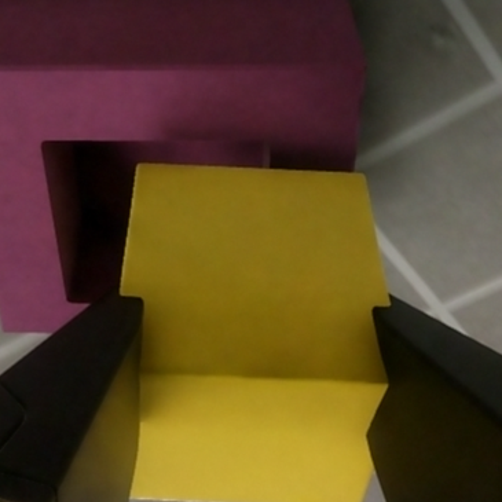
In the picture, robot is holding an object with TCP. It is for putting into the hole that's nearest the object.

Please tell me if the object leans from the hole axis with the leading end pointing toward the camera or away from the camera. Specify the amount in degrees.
6° toward
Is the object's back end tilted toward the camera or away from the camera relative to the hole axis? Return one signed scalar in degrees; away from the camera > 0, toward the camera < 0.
6
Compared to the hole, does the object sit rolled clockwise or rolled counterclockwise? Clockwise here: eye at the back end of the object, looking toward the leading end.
clockwise
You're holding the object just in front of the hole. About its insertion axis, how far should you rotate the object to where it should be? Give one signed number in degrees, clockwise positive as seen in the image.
-3°
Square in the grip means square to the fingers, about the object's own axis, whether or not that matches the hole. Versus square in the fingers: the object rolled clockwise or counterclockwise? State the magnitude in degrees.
1° counterclockwise
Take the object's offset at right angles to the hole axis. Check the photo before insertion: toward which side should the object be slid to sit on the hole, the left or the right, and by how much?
The left, 13.8 mm
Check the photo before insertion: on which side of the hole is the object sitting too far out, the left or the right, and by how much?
The right, 13.8 mm
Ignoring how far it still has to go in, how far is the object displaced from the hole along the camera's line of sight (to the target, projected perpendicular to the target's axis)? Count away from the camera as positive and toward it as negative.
-1.2 mm
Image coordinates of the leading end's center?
[244, 243]
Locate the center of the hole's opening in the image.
[161, 229]
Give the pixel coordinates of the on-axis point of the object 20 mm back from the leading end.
[246, 350]
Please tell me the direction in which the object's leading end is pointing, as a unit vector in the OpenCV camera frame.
[0.05, -0.65, 0.76]
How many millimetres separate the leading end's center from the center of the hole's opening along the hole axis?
3.9 mm
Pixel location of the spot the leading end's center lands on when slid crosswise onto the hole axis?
[159, 245]
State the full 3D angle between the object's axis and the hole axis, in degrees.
6
